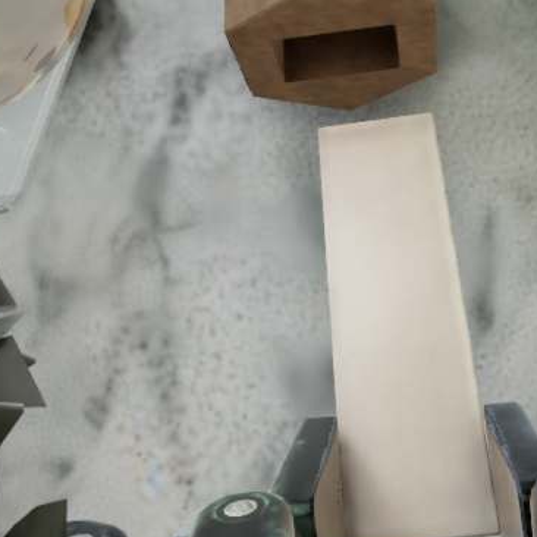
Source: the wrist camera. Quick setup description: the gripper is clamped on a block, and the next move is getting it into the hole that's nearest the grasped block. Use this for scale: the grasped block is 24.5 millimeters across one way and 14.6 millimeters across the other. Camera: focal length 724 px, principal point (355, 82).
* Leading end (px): (377, 134)
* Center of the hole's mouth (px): (338, 54)
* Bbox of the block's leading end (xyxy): [317, 111, 434, 156]
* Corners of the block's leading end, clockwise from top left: (317, 126), (432, 111), (434, 142), (328, 156)
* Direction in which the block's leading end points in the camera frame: [-0.09, -0.85, 0.53]
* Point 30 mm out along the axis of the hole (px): (349, 178)
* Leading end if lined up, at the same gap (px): (343, 118)
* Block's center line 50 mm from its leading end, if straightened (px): (406, 376)
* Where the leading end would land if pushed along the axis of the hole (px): (370, 72)
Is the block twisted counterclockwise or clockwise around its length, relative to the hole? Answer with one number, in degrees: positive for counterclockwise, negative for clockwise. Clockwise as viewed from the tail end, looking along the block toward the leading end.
1
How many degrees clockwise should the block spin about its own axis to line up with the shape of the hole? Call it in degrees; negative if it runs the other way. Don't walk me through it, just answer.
1
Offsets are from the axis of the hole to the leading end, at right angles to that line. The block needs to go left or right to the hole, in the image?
Left
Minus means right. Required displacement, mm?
7 mm
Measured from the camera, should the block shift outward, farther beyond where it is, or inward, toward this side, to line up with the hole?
Inward
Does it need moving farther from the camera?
No.
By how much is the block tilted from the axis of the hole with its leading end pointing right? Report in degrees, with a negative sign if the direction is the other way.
0
